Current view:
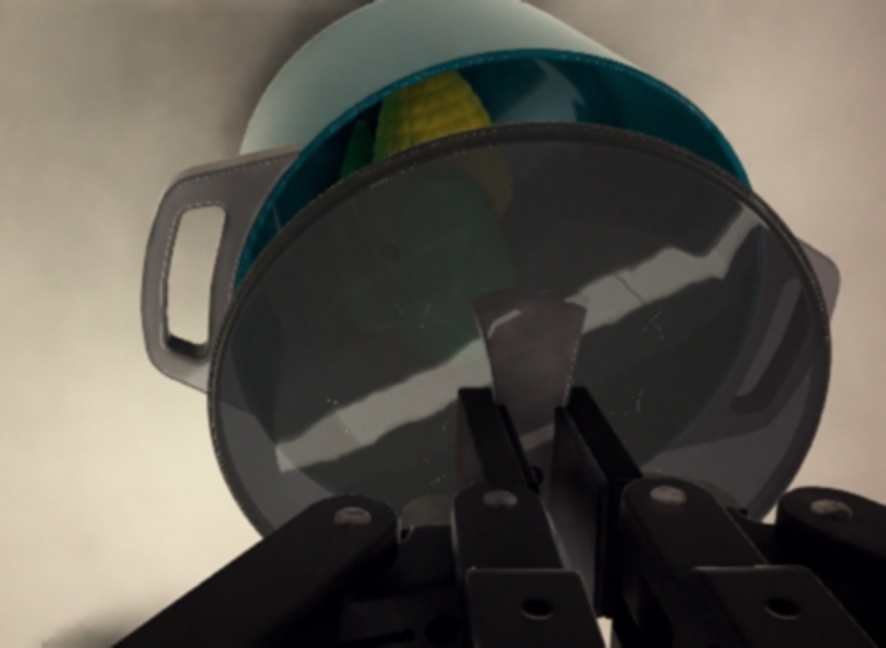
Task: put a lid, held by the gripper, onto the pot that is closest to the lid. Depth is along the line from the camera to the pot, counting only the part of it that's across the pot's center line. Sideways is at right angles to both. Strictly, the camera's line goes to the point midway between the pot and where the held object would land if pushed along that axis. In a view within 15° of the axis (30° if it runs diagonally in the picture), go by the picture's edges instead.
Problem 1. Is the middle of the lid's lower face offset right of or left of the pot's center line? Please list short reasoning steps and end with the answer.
Leading end at (509, 409), pot at (500, 320)
Gap along the axis ≈ 27.4 mm
Pushed straight on, it lands at (475, 336)
Its miss has a component of 28.5 px left
Scale that way ≈ 4.8 px/mm
Offset = 28.5 / 4.8 = 5.9 mm
Answer: left

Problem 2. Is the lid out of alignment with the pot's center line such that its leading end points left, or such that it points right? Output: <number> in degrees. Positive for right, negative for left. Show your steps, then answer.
Leading end at (509, 409)
10 mm back along its center line: (518, 443)
If it were straight, that would be at (524, 441)
The difference has a component of 5.9 px left
At about 5.68 px/mm, that's 5.9 / 5.68 = 1.0 mm
Its rear end leans asin(1.0 / 10) = 6° that way, so its leading end points right
Answer: 6

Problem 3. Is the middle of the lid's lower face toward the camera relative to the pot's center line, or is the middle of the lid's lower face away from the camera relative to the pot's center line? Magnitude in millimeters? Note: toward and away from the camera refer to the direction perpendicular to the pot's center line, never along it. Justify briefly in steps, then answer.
Leading end at (509, 409), pot at (500, 320)
Gap along the axis ≈ 27.4 mm
Pushed straight on, it lands at (475, 336)
Its miss has a component of 3.9 px away from the camera
Scale that way ≈ 3.98 px/mm
Offset = 3.9 / 3.98 = 1.0 mm
Answer: 1.0 mm away
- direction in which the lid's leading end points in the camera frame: [0.02, -0.52, 0.86]
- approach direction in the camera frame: [-0.08, -0.49, 0.87]
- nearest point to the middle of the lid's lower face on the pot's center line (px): (537, 392)
